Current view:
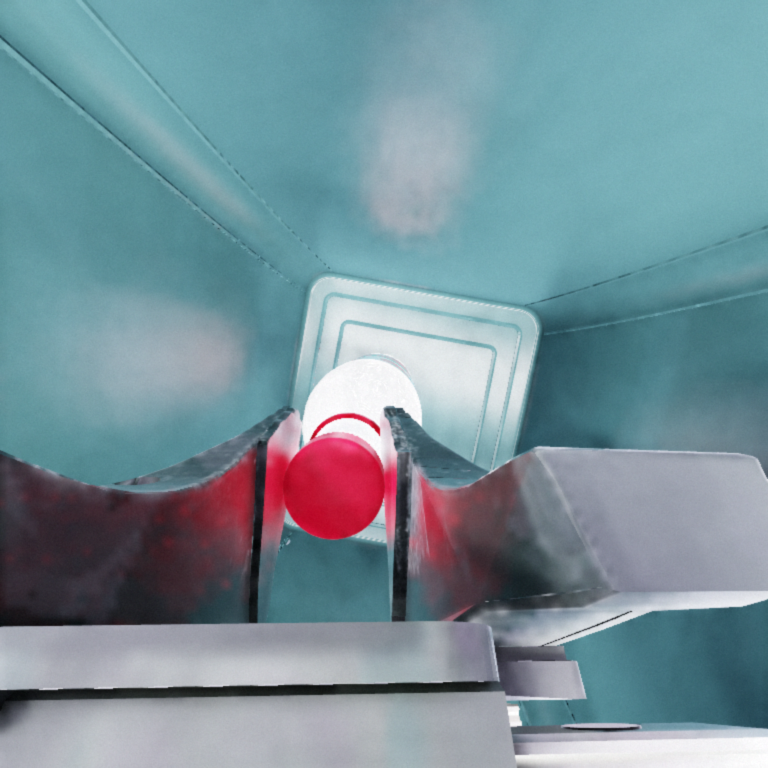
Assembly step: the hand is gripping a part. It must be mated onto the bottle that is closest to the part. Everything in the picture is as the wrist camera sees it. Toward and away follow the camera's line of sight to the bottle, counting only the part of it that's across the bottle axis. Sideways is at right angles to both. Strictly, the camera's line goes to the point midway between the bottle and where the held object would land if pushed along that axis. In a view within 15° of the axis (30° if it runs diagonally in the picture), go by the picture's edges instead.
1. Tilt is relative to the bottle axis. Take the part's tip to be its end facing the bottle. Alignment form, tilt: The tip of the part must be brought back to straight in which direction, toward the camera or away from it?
The tip must be brought back 7° toward the camera.

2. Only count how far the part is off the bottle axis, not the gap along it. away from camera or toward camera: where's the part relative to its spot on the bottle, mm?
away from camera, 2.7 mm

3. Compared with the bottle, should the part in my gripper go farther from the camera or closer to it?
It should go closer to the camera.

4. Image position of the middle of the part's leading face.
(337, 478)

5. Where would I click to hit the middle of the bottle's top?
(343, 464)

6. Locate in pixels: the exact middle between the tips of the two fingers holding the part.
(339, 397)

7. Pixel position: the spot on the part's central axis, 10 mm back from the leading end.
(334, 486)

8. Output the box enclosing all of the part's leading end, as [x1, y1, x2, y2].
[290, 431, 384, 526]

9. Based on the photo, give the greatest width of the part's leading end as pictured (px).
95

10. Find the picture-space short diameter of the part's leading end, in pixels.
94

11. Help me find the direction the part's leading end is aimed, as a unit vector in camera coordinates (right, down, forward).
[-0.02, 0.00, 1.00]

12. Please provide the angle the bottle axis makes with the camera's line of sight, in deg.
19

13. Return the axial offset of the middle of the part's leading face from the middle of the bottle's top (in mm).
7.7

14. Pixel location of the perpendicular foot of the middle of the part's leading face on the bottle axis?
(340, 471)

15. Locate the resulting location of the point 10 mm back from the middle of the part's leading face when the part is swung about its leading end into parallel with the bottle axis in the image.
(332, 489)

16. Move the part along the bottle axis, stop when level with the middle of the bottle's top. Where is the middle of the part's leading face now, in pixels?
(340, 471)
